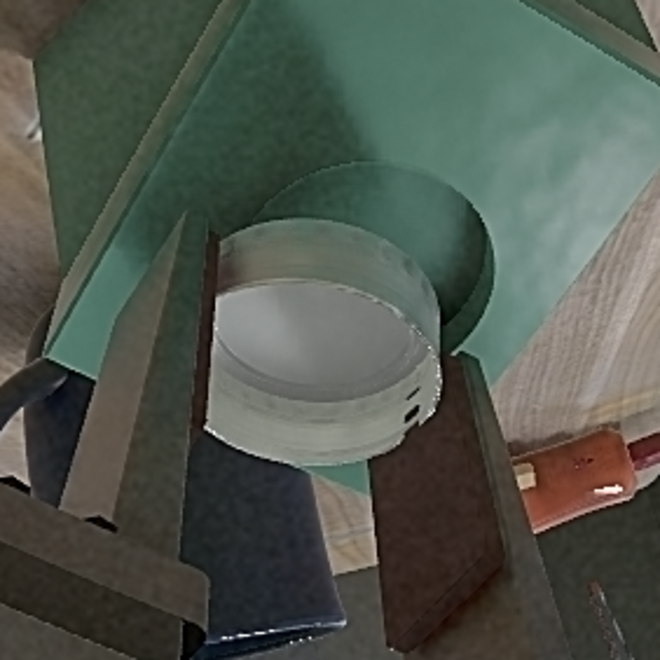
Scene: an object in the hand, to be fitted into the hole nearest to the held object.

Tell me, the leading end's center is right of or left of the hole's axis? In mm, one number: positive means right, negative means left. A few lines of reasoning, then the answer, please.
Leading end at [312, 313], hole at [365, 280]
Gap along the axis ≈ 8.6 mm
Pushed straight in, it lands at [309, 283]
Its miss has a component of 55.5 px left
Scale that way ≈ 6.44 px/mm
Offset = 55.5 / 6.44 = 8.6 mm
Answer: -8.6

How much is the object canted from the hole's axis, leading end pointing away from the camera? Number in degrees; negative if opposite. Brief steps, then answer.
Leading end at [312, 313]
10 mm back along its center line: [305, 362]
If it were straight, that would be at [314, 351]
The difference has a component of 10.5 px away from the camera
At about 5.71 px/mm, that's 10.5 / 5.71 = 1.8 mm
Its back end leans asin(1.8 / 10) = 10° that way, so its leading end points toward the camera
Answer: -10

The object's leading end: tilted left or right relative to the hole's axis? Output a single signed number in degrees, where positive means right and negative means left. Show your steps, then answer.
Leading end at [312, 313]
10 mm back along its center line: [305, 362]
If it were straight, that would be at [314, 351]
The difference has a component of 10.3 px left
At about 7.04 px/mm, that's 10.3 / 7.04 = 1.5 mm
Its back end leans asin(1.5 / 10) = 9° that way, so its leading end points right
Answer: 9

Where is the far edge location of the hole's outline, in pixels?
[375, 384]

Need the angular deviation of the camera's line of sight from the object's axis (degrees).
45°

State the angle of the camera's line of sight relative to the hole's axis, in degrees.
32°

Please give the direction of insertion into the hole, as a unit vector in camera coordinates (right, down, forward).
[-0.01, -0.42, 0.91]
